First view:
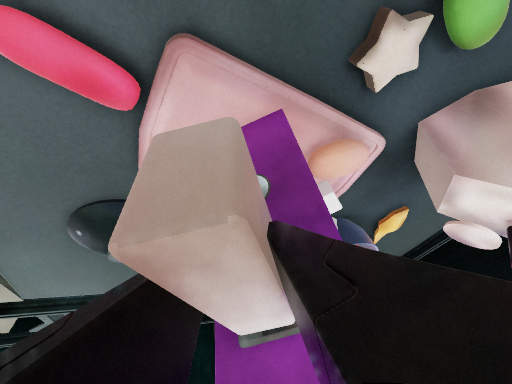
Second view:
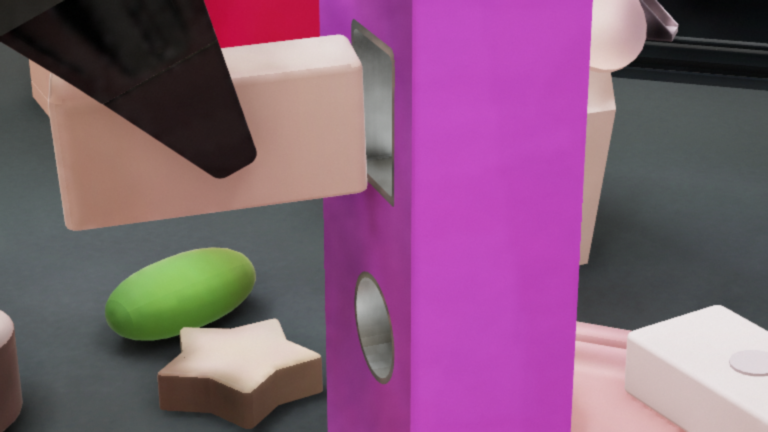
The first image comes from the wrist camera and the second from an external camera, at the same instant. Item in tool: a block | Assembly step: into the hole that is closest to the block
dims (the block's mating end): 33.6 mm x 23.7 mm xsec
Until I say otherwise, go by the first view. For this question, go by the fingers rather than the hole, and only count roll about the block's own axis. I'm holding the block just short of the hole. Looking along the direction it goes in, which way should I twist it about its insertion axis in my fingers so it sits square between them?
Counterclockwise
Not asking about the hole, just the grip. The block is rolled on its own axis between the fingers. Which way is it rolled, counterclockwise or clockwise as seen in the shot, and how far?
Clockwise, 3°
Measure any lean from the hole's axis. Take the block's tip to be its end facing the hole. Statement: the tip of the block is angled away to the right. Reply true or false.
false
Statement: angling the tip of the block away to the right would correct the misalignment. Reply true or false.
true
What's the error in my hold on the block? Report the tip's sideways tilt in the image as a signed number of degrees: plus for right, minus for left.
-8°
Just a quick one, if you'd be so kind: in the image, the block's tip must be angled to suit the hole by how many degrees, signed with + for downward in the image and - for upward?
-4°
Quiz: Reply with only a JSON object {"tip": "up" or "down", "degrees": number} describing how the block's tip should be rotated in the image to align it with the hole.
{"tip": "up", "degrees": 4}
